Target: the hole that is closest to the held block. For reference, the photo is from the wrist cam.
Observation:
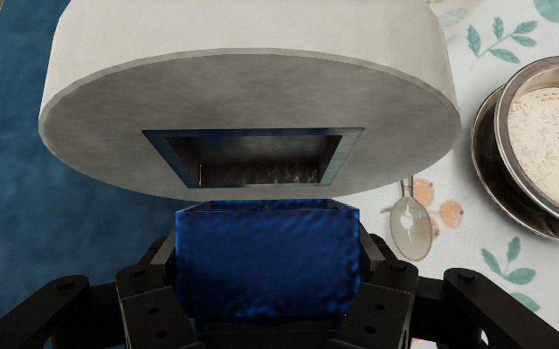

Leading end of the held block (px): (268, 204)
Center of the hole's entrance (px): (257, 164)
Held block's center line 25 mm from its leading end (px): (269, 262)
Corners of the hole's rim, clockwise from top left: (164, 137), (343, 134), (319, 183), (198, 185)
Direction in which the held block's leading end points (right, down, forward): [-0.02, -1.00, 0.01]
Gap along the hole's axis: 18.9 mm
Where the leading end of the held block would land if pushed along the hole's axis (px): (267, 162)
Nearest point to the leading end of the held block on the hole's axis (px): (257, 205)
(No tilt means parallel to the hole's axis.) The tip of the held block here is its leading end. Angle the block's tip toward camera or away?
away
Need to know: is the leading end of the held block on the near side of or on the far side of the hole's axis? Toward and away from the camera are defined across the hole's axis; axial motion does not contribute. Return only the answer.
Near side
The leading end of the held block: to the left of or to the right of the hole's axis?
Right
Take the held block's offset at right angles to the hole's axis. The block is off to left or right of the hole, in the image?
Right
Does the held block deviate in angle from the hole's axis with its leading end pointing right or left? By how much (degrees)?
0 deg
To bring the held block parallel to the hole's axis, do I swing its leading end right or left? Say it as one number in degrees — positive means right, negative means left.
0
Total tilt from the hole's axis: 17 deg
